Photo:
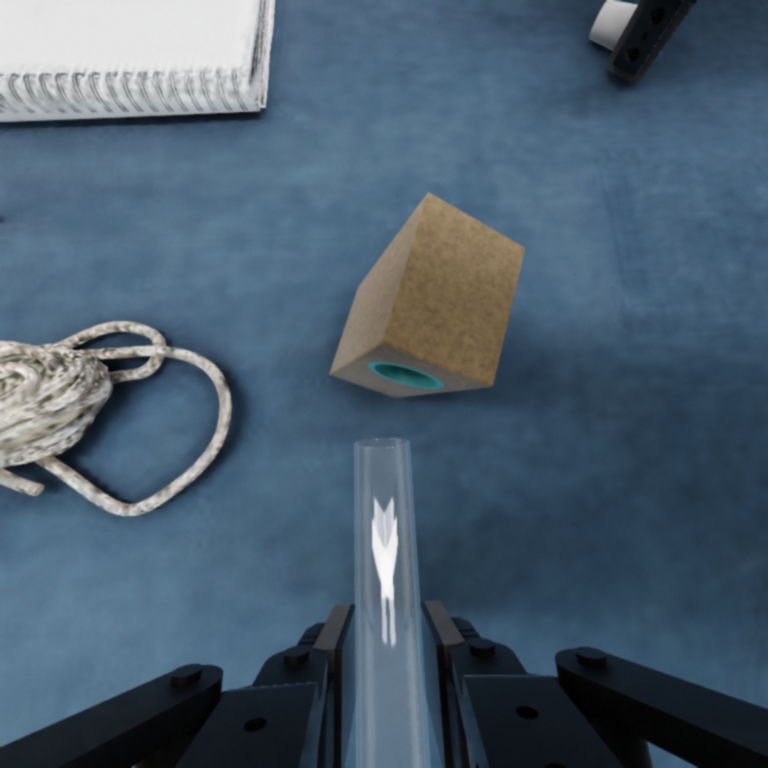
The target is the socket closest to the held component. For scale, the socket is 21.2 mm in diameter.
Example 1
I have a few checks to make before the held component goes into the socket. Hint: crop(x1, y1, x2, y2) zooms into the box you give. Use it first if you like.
crop(190, 260, 560, 630)
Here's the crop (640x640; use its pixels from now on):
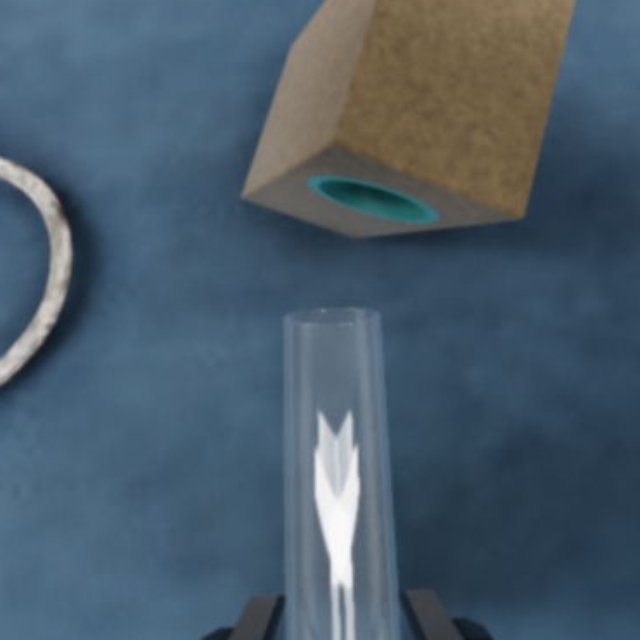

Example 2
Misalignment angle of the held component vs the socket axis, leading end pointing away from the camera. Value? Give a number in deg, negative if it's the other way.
+10

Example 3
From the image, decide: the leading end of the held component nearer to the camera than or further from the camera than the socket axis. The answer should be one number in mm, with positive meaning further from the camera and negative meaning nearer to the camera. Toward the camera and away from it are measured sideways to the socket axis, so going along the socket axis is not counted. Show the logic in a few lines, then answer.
Leading end at (331, 315), socket at (372, 201)
Gap along the axis ≈ 22.4 mm
Pushed straight in, it lands at (361, 212)
Its miss has a component of 14.0 px further from the camera
Scale that way ≈ 1.05 px/mm
Offset = 14.0 / 1.05 = 13.3 mm
Final answer: +13.3

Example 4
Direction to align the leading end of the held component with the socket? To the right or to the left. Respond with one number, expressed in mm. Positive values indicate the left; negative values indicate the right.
-1.4

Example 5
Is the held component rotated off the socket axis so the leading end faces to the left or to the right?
Left

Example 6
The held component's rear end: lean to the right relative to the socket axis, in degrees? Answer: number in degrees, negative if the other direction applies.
+18

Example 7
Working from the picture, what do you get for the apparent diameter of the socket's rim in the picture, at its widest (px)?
113

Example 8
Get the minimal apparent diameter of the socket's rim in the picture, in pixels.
25

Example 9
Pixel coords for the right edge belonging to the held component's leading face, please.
(379, 314)

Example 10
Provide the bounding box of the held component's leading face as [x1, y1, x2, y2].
[283, 306, 379, 323]

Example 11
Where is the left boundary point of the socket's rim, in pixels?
(318, 185)

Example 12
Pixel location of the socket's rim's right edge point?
(427, 216)

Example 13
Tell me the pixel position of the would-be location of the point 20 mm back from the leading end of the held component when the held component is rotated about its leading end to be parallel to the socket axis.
(303, 414)
